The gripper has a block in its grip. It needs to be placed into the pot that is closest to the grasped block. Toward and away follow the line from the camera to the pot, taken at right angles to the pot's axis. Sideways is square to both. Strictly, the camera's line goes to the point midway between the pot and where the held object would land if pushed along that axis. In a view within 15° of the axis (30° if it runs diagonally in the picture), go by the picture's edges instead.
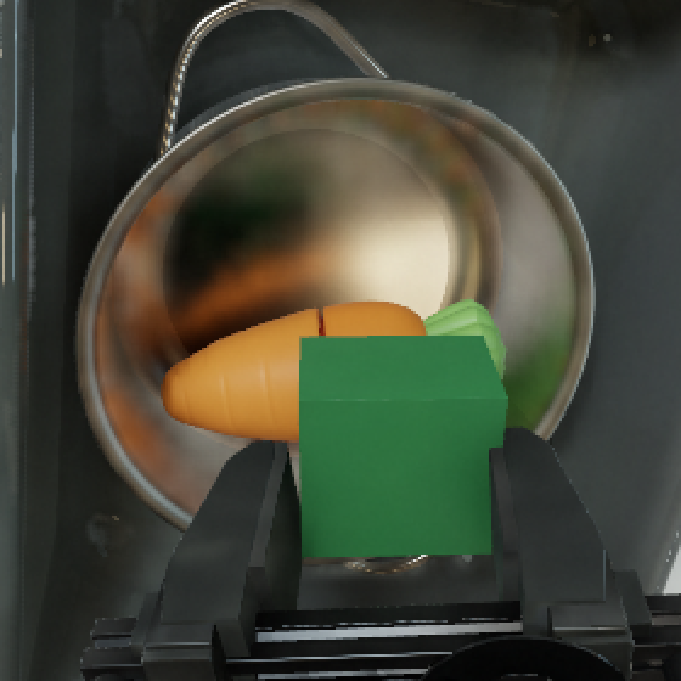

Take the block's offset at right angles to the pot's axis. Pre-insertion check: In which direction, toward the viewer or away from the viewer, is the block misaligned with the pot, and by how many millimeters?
Away from the viewer, 8.4 mm
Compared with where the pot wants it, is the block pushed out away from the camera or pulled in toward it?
Pushed out
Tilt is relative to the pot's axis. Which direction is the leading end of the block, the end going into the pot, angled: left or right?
right
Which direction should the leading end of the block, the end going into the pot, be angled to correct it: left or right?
left
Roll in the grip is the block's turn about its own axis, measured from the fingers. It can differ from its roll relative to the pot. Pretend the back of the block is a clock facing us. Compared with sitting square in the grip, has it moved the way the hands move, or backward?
It has moved the way the hands move, 7°.
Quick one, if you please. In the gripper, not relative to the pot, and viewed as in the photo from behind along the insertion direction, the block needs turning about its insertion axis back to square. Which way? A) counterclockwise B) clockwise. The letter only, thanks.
A
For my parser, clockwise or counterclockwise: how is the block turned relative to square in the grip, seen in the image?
clockwise
